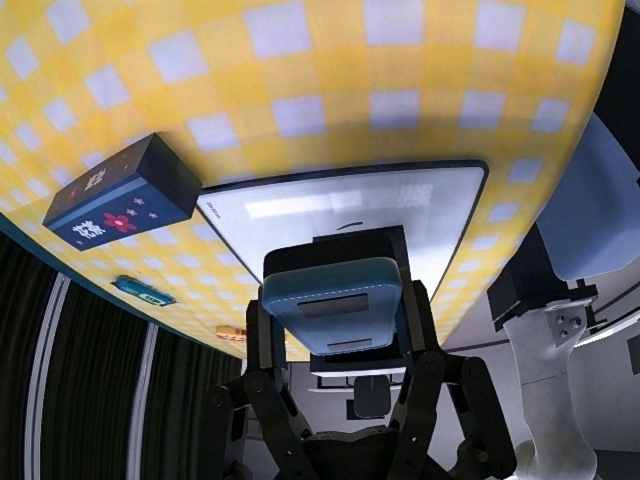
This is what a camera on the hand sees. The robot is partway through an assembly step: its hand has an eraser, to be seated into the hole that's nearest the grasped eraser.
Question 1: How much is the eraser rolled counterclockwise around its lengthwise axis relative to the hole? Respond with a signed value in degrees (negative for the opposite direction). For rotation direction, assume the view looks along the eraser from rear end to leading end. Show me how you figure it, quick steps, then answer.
Across its leading end, its midline runs from (320, 341) to (382, 332)
Matched to the hole, that would run from (320, 338) to (382, 335)
So it's rolled about 5° counterclockwise
=> 5
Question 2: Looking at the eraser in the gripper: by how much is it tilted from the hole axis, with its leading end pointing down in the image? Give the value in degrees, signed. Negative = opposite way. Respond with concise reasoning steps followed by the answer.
Leading end at (351, 337)
50 mm back along its center line: (343, 316)
If it were straight, that would be at (336, 319)
The difference has a component of 2.6 px up in the image
At about 1.68 px/mm, that's 2.6 / 1.68 = 1.5 mm
Its rear end leans asin(1.5 / 50) = 2° that way, so its leading end points down in the image
=> 2
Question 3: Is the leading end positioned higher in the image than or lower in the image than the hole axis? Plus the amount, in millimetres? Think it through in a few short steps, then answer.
Leading end at (351, 337), hole at (363, 345)
Gap along the axis ≈ 2.8 mm
Pushed straight in, it lands at (351, 338)
Its miss has a component of 8.7 px up in the image
Scale that way ≈ 1.33 px/mm
Offset = 8.7 / 1.33 = 6.5 mm
=> Higher, 6.5 mm
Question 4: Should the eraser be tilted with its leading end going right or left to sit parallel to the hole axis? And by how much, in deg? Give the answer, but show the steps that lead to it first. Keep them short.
Leading end at (351, 337)
50 mm back along its center line: (343, 316)
If it were straight, that would be at (336, 319)
The difference has a component of 7.4 px right
At about 1.74 px/mm, that's 7.4 / 1.74 = 4.3 mm
Its rear end leans asin(4.3 / 50) = 5° that way, so its leading end points left
=> Right, 5°
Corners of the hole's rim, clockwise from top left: (325, 333), (400, 326), (403, 358), (325, 363)
